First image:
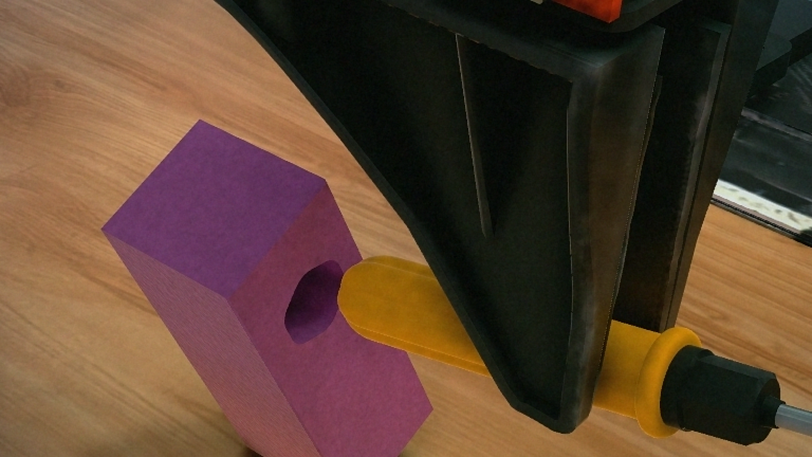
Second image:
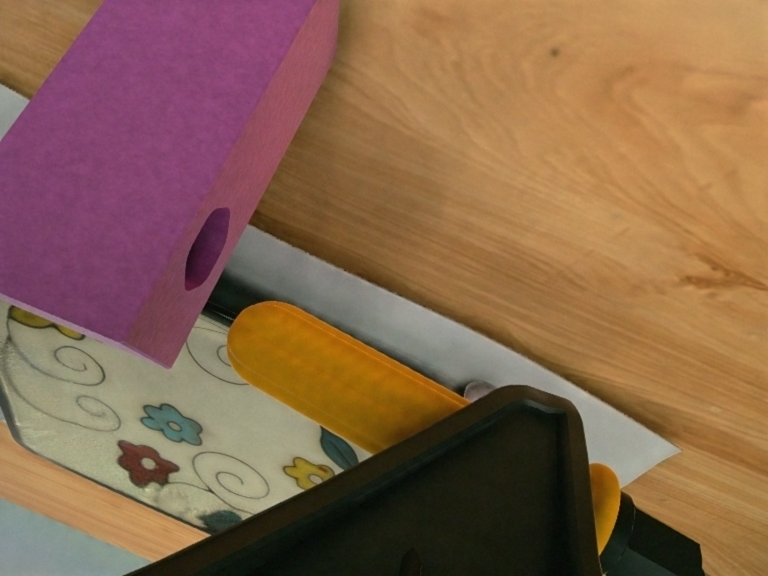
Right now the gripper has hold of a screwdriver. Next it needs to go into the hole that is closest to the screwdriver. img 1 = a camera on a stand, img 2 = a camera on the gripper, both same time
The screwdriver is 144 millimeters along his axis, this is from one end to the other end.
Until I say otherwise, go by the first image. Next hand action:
Tilt the screwdriver's tail end 9° toward the bottom of the picture and 5° to the far side, pivoting on its leading end. Move the screwdriver 5.6 mm toward the bottom of the picture and 10.8 mm to the far side. Then guide it straight in.

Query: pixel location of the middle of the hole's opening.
[315, 302]

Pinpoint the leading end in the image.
[348, 288]

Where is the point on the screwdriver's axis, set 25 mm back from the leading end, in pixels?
[451, 318]

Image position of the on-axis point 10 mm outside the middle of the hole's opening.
[352, 321]

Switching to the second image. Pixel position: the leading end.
[236, 324]

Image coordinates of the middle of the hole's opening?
[208, 248]

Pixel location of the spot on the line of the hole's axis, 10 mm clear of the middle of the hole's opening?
[254, 267]

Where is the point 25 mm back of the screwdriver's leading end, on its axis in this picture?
[349, 387]

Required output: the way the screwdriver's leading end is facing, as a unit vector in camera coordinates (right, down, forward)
[-0.88, -0.46, 0.14]

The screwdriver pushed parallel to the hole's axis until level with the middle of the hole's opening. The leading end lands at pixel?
[177, 299]

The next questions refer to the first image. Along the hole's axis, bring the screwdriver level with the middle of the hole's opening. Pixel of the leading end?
[303, 264]

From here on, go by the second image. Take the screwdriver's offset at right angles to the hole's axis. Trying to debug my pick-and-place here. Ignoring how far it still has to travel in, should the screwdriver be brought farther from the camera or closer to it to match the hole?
Farther

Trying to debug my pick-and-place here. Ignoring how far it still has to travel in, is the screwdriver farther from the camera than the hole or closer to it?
Closer

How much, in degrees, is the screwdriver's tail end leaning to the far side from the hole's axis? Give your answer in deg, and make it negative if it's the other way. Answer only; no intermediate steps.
-8

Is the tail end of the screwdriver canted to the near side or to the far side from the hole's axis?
Near side
